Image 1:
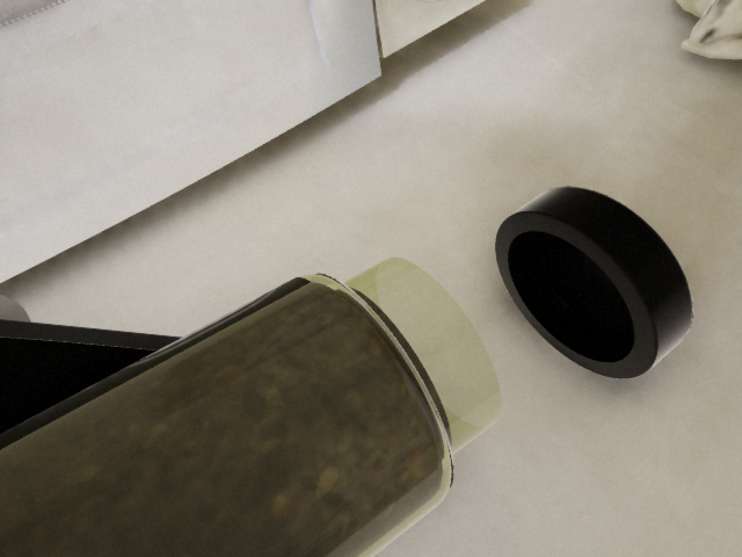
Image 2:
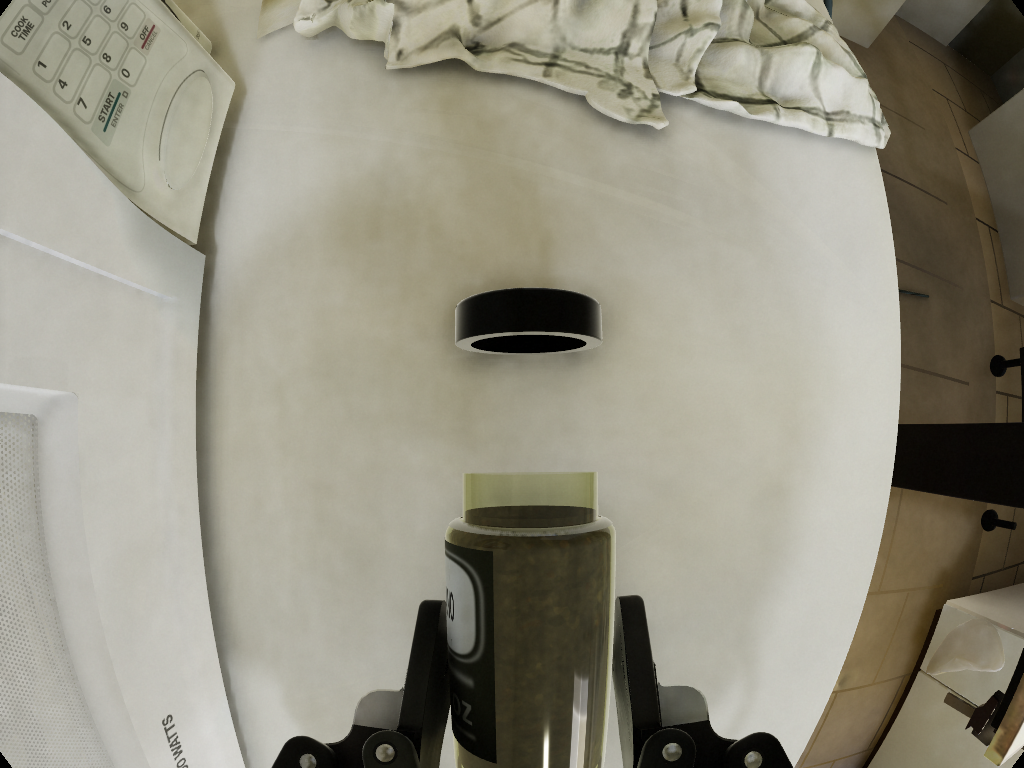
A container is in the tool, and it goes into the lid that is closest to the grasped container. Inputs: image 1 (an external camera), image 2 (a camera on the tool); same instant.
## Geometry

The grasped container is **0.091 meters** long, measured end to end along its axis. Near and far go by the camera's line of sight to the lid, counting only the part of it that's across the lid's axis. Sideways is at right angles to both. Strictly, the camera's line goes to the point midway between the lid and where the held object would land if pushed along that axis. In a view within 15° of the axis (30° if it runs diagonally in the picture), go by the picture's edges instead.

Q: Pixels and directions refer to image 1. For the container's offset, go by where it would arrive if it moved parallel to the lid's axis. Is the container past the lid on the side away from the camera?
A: No

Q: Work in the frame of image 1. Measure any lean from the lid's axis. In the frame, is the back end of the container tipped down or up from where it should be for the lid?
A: up

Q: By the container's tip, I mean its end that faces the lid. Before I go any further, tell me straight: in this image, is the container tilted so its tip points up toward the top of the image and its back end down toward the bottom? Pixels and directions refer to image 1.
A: No

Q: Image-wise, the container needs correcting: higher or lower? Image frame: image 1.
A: Lower

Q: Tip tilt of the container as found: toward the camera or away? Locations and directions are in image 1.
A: As found, the tip is tilted 6.1° away from the camera.

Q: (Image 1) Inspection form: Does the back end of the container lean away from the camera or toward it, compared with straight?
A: The back end leans 6.1° toward the camera.
